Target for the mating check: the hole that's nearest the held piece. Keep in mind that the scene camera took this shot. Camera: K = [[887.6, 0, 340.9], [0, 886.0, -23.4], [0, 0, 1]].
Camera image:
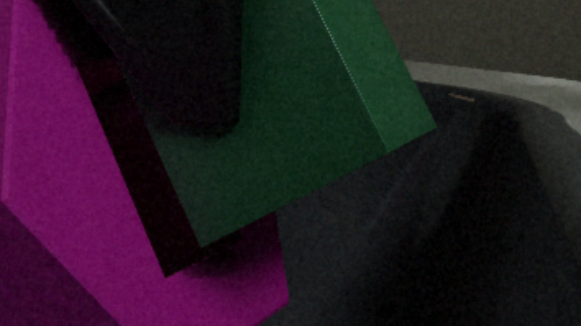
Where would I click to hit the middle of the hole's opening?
(163, 154)

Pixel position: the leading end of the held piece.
(193, 127)

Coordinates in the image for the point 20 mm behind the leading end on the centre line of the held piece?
(283, 76)

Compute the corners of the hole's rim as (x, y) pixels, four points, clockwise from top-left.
(74, 61), (162, 53), (244, 238), (165, 279)

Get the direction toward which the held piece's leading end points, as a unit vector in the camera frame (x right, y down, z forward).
[-0.81, 0.49, 0.32]

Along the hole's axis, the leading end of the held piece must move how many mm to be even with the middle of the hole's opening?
8.0 mm

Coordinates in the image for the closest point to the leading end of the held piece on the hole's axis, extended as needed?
(198, 135)

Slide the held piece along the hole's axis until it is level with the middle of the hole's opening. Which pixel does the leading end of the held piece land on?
(158, 146)

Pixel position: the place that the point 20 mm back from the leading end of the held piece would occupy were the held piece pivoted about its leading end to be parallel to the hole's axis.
(283, 77)

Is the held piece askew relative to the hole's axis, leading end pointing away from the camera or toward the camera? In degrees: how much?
0°

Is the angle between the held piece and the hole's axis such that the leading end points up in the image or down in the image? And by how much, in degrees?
0°

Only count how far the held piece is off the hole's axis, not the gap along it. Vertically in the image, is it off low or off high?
High

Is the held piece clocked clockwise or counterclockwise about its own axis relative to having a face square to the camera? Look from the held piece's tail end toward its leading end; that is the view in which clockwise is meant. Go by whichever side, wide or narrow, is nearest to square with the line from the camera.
clockwise
